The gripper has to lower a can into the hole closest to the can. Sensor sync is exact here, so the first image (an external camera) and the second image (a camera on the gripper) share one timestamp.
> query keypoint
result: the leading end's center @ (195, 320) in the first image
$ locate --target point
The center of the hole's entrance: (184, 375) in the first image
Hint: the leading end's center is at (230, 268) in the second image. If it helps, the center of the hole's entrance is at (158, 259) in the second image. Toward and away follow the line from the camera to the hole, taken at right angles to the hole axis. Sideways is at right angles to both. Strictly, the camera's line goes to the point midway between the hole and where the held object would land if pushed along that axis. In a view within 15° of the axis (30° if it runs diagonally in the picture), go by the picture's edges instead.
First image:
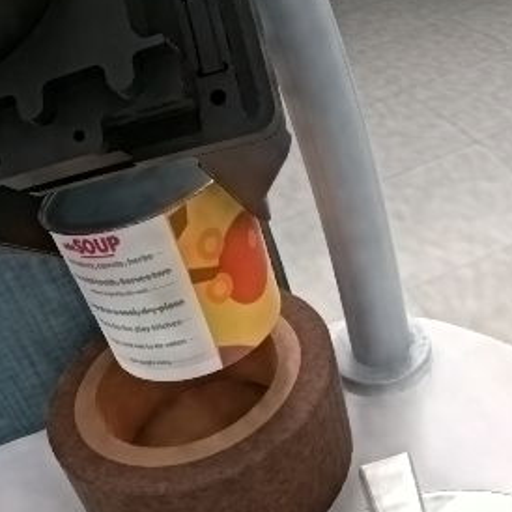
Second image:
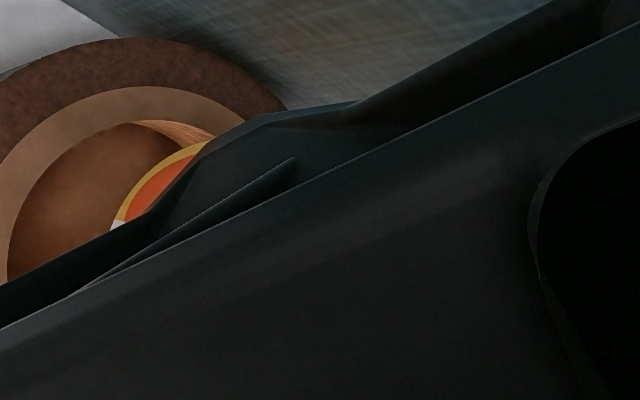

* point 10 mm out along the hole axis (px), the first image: (175, 352)
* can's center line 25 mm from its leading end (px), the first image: (170, 258)
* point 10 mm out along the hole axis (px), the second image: (174, 266)
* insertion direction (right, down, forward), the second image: [-0.57, -0.09, 0.81]
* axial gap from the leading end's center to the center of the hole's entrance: 15.6 mm
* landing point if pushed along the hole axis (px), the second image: (201, 256)
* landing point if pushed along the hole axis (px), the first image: (209, 356)

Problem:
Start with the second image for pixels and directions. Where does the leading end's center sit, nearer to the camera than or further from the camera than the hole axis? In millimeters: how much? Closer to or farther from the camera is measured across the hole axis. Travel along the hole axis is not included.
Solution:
10.3 mm further

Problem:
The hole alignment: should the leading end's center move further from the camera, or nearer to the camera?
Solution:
nearer

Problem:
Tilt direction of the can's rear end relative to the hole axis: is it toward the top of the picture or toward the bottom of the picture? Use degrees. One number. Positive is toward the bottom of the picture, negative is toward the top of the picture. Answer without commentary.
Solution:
-1.4

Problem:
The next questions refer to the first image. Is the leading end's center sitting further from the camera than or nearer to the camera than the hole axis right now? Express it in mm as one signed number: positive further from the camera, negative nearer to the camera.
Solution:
4.4

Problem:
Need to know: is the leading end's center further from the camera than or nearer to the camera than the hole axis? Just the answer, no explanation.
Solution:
further
